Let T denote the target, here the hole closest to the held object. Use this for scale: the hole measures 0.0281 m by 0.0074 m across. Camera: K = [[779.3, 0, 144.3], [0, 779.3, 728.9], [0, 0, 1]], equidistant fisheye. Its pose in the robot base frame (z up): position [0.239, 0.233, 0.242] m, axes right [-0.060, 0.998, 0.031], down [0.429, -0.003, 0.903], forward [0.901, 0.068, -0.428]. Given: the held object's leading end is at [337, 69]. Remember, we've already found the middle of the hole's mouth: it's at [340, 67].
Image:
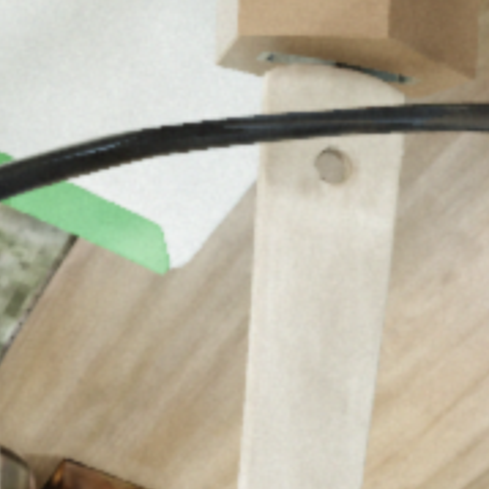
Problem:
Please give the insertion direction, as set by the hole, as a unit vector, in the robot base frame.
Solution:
[-0.87, 0.00, -0.50]
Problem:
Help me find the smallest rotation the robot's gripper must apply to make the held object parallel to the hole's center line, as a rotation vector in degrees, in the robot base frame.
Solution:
[0, 6, 1]
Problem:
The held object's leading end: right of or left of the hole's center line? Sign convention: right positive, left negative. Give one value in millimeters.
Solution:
-1
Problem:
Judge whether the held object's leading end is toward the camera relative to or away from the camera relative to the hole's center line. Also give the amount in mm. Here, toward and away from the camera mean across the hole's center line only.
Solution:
Can't tell exactly from this view: somewhere between 11 mm toward and 1 mm toward. A closer look or another angle would help.
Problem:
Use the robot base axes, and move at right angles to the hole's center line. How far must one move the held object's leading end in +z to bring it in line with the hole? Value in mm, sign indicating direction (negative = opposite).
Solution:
-5
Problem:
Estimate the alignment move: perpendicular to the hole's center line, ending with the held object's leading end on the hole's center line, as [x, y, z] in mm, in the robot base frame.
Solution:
[2.6, 2.0, -4.6]
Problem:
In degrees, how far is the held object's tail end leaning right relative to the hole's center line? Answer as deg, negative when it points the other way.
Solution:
1
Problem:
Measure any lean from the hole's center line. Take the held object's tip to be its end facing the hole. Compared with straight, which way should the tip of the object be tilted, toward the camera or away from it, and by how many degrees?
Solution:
Toward the camera, 6°
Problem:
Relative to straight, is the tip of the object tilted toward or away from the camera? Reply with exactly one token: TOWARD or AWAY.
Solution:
AWAY
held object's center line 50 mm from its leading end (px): [322, 314]
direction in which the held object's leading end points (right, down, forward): [0.05, -0.87, -0.48]
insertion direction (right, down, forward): [0.04, -0.82, -0.57]
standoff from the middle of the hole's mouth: 2 mm
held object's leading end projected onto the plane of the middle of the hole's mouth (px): [338, 60]
